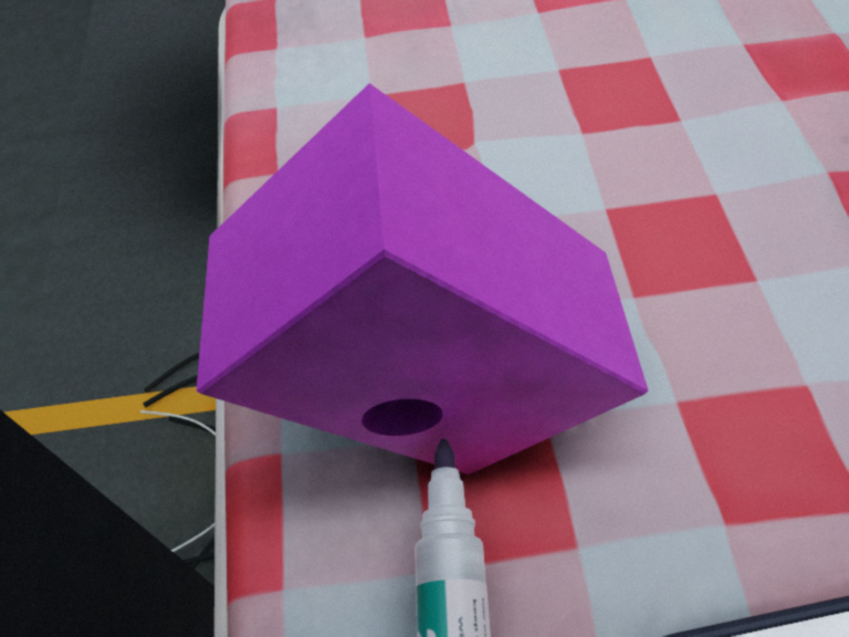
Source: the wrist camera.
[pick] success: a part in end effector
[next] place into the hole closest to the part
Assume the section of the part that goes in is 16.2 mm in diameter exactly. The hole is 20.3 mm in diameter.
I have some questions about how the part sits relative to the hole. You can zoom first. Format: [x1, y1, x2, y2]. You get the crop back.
[270, 307, 600, 637]
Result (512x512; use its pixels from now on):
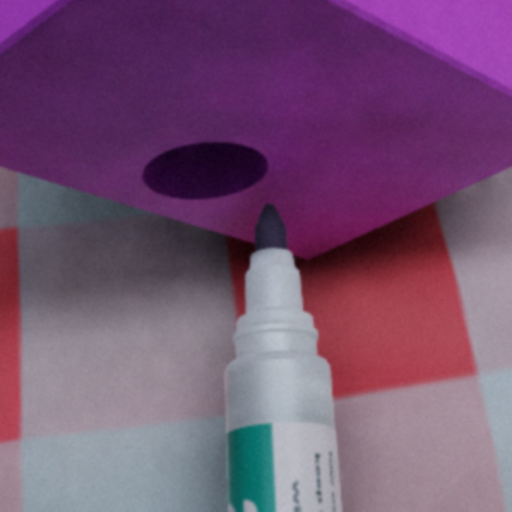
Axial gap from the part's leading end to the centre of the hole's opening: 3 mm
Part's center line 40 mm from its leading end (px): [282, 461]

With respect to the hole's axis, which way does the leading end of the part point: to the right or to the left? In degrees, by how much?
Right, 4°

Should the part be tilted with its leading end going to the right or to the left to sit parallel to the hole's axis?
Left
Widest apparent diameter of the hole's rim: 126 px
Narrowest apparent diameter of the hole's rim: 56 px

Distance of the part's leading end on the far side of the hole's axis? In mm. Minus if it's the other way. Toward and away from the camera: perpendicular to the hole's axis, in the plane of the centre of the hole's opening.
8

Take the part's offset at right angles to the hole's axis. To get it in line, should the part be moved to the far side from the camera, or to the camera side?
To the camera side, 8 mm.

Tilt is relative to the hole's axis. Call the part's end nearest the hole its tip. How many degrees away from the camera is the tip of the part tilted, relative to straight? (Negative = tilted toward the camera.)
-2°

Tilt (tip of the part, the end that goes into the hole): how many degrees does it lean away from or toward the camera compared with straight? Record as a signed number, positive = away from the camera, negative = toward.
-2°
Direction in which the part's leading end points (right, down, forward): [-0.03, -0.85, 0.52]
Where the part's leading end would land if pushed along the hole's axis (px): [266, 187]
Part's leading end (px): [269, 204]
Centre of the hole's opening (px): [205, 172]
